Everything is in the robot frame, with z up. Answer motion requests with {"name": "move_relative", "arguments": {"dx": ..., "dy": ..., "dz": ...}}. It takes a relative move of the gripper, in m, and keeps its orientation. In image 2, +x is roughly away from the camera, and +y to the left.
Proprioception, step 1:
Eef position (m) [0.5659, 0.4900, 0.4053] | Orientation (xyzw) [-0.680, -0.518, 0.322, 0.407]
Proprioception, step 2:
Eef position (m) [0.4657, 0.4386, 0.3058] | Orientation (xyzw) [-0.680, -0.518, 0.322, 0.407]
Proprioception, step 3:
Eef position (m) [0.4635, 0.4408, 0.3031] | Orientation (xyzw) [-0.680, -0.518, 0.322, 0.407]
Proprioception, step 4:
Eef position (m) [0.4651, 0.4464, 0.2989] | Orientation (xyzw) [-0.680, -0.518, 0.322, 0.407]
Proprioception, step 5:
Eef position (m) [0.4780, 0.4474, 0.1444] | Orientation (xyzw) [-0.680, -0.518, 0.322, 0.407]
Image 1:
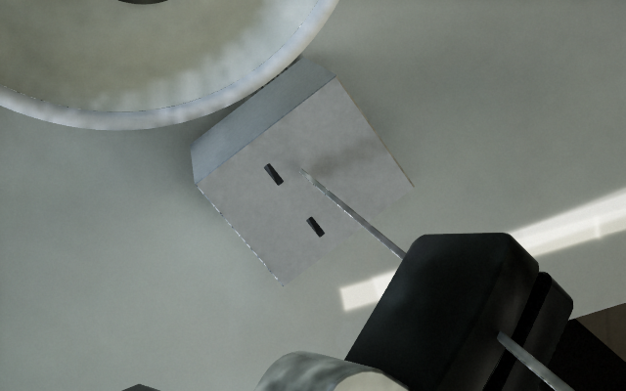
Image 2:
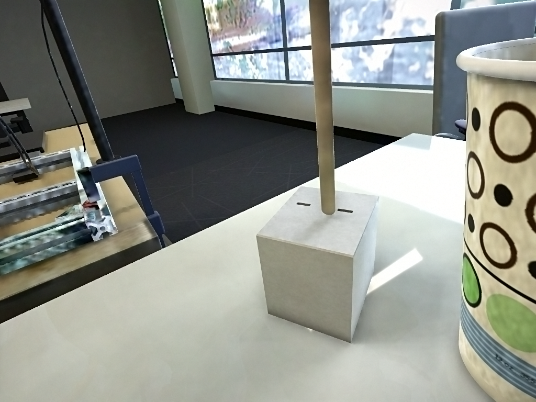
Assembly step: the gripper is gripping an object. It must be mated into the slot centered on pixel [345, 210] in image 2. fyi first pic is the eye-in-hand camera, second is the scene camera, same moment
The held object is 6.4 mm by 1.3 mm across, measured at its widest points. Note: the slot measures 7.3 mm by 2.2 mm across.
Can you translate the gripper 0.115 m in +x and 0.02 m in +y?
{"name": "move_relative", "arguments": {"dx": 0.1150, "dy": 0.0200, "dz": 0.0000}}

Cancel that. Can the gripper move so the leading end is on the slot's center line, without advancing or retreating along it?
{"name": "move_relative", "arguments": {"dx": 0.0044, "dy": -0.0081, "dz": 0.0000}}
